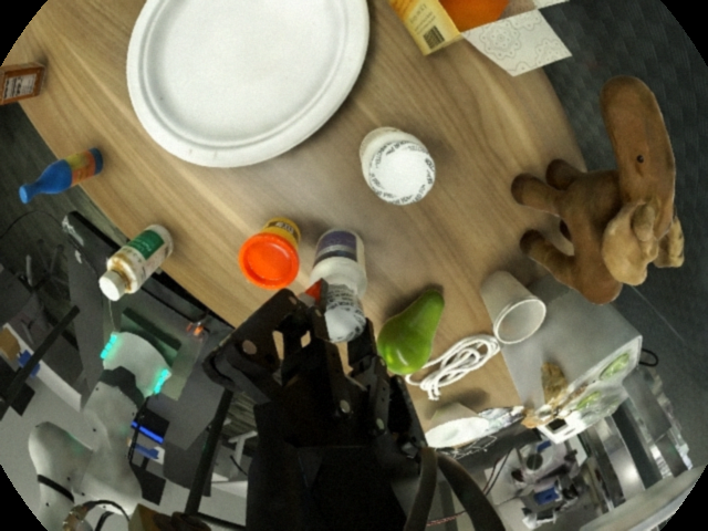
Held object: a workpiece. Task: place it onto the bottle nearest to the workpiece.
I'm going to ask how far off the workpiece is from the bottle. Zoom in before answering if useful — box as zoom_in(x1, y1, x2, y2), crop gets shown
zoom_in(280, 260, 400, 380)
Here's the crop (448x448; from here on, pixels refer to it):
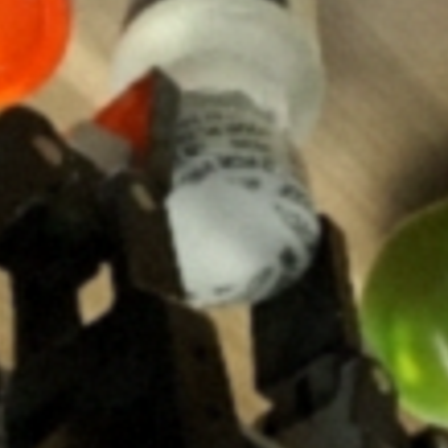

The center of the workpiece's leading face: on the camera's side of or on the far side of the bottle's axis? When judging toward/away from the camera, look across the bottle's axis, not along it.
far side

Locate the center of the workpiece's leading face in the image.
[212, 179]

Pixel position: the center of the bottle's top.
[213, 152]

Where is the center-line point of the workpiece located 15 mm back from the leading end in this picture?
[210, 230]

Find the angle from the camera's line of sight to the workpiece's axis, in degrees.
39.7°

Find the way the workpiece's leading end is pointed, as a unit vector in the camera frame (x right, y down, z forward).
[-0.02, -0.51, 0.86]

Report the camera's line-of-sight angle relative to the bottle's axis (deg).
39.0°

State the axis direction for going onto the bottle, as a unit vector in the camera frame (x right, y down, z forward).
[-0.01, -0.52, 0.85]

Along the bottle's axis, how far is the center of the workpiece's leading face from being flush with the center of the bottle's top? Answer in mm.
2.5 mm

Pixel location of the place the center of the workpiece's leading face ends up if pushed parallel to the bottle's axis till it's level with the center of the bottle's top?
[213, 171]

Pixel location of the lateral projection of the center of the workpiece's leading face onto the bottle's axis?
[212, 160]

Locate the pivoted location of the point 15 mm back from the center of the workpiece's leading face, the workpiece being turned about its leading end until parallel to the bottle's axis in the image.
[209, 231]

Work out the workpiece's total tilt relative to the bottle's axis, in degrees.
0.8°

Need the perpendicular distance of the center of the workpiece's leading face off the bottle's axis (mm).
5.0 mm
